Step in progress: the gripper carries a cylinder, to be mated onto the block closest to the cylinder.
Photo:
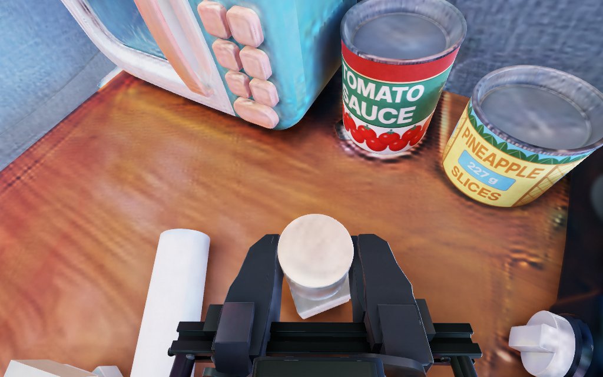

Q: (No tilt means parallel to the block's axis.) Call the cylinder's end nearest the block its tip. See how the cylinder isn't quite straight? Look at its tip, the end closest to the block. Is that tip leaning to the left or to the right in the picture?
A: Left
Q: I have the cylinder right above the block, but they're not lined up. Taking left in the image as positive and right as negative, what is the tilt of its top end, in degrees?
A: -3.8°
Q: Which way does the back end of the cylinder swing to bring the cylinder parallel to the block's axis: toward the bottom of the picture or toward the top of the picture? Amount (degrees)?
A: Up, 0.2 degrees
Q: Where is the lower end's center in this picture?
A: (315, 267)
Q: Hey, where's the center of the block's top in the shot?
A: (317, 274)
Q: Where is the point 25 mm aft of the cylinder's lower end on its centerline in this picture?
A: (315, 251)
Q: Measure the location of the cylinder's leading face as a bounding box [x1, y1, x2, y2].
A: [284, 238, 346, 300]
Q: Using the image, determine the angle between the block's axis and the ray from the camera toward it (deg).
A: 14.0 degrees
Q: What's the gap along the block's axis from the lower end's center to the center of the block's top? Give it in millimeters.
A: Can't tell exactly when looking along the axis: about 8 to 24 mm. A side view would help.
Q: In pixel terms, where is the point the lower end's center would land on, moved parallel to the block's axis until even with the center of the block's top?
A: (316, 273)
